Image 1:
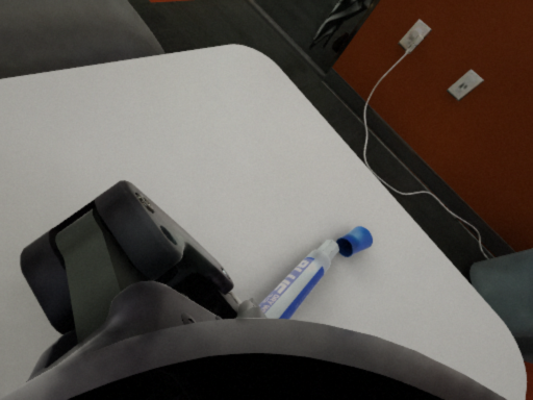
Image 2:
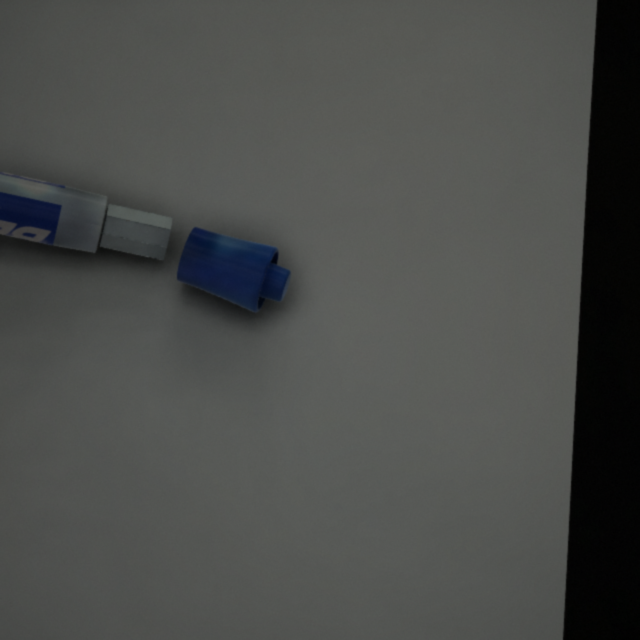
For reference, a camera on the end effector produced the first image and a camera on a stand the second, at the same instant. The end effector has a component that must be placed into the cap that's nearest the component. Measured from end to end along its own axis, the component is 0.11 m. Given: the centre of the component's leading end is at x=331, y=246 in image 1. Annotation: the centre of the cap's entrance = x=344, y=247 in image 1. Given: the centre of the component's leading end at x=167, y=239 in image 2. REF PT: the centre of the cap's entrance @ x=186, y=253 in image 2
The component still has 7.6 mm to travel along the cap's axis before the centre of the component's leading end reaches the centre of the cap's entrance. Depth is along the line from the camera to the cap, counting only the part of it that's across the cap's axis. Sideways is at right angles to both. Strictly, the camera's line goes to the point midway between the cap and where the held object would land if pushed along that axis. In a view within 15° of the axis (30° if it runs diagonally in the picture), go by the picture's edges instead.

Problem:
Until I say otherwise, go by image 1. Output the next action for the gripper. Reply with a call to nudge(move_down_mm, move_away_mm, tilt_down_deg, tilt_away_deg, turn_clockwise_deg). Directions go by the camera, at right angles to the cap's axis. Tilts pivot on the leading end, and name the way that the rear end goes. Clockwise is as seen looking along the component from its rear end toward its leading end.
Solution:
nudge(5.0, -4.0, -12, 9, 0)
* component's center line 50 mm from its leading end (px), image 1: x=298, y=284
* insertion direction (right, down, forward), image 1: [0.78, -0.25, 0.57]
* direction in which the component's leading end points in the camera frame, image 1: [0.59, -0.35, 0.73]
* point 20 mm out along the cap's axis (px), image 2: x=119, y=231
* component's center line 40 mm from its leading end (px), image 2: x=26, y=208
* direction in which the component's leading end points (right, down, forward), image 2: [0.97, 0.21, 0.14]
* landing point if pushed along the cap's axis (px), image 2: x=193, y=247
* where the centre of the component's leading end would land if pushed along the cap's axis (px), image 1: x=337, y=243
